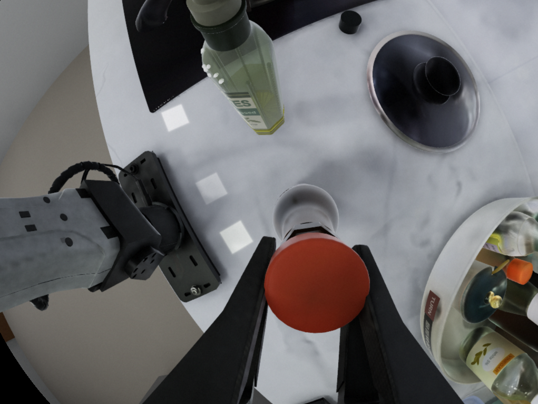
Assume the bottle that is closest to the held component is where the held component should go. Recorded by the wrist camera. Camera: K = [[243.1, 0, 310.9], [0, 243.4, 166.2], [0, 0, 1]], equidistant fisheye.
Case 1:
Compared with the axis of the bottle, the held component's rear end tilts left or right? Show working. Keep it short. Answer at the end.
Leading end at [313, 275]
10 mm back along its center line: [317, 285]
If it were straight, that would be at [316, 287]
The difference has a component of 1.7 px right
At about 3.44 px/mm, that's 1.7 / 3.44 = 0.5 mm
Its rear end leans asin(0.5 / 10) = 3° that way, so its leading end points left
Final answer: right

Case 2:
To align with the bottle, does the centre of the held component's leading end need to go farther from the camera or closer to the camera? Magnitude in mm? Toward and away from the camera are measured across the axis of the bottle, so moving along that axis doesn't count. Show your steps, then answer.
Leading end at [313, 275], bottle at [312, 258]
Gap along the axis ≈ 11.0 mm
Pushed straight on, it lands at [312, 264]
Its miss has a component of 6.6 px farther from the camera
Scale that way ≈ 2.49 px/mm
Offset = 6.6 / 2.49 = 2.7 mm
Final answer: 2.7 mm closer
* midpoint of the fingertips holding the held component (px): [313, 248]
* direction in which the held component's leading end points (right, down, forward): [-0.09, 0.12, 0.99]
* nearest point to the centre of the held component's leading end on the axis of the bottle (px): [313, 268]
